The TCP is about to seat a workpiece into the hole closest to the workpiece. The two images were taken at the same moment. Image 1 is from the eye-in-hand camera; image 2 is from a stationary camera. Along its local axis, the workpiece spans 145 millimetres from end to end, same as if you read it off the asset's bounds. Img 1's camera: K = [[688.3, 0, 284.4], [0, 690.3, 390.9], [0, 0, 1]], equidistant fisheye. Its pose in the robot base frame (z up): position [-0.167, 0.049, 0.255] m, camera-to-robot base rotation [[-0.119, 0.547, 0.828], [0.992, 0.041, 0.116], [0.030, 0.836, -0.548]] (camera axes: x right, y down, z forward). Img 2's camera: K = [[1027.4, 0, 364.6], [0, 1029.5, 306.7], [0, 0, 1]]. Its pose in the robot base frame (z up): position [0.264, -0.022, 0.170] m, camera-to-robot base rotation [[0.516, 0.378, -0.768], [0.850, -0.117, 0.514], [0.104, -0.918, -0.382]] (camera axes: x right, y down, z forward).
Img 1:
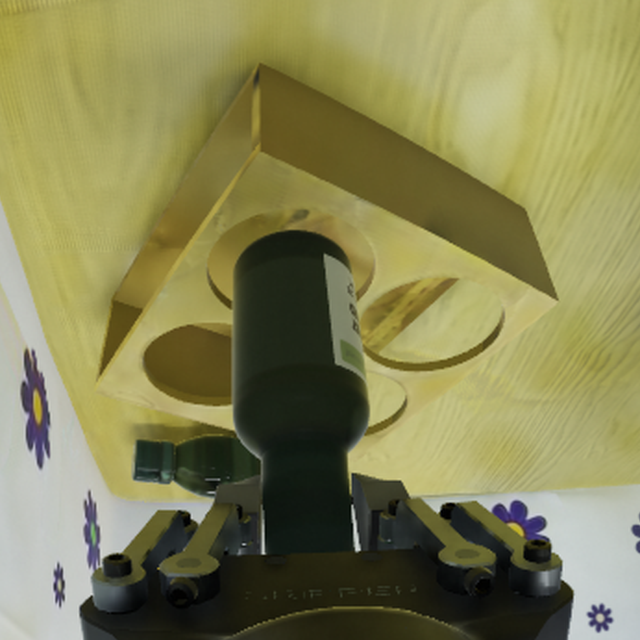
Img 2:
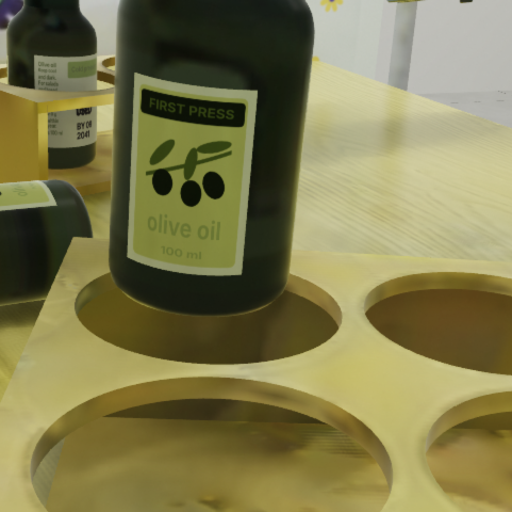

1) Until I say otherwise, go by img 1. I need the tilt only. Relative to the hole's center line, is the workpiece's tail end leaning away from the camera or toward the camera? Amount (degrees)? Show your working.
If it were straight, the workpiece would be seen about 46° from end-on
It's seen about 48° from end-on
Its tail end leans 48 - 46 = 2° away from the camera, so its leading end points toward the camera
=> Away, 2°
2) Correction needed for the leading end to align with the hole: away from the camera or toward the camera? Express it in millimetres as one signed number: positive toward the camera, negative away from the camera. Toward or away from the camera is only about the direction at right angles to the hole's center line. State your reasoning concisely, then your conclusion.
Img 1: leading end at (291, 265), hole at (291, 272)
Img 2: leading end at (198, 286), hole at (211, 305)
Let g be the gap along the axis, d the offset away from img 1's camera, and s the offset to the right in img 1
s ≈ 0.3 mm
In img 1 it looks -2.6 mm out along the axis: 0.73 g + 0.68 d = -2.6
In img 2 it looks 4.8 mm out along the axis: 0.92 g - 0.33 d + 0.22 s = 4.8
Solving: g = 2.7 mm, d = -6.7 mm
=> -6.7
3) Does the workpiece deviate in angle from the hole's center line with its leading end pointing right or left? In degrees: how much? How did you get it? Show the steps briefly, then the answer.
Leading end at (291, 265)
50 mm back along its center line: (298, 370)
If it were straight, that would be at (296, 368)
The difference has a component of 1.6 px right
At about 2.83 px/mm, that's 1.6 / 2.83 = 0.6 mm
Its tail end leans asin(0.6 / 50) = 1° that way, so its leading end points left
=> Left, 1°
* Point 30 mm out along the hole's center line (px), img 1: (294, 330)
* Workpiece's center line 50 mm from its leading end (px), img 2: (211, 100)
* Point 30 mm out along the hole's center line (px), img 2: (216, 195)
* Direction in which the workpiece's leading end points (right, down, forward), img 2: [-0.13, 0.91, 0.39]
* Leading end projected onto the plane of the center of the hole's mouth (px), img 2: (198, 296)
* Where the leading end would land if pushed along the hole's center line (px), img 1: (291, 260)
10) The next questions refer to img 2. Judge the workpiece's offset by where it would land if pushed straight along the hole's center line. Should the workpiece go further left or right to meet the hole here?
right
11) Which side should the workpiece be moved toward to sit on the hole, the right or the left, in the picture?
right
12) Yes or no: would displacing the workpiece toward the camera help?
Yes
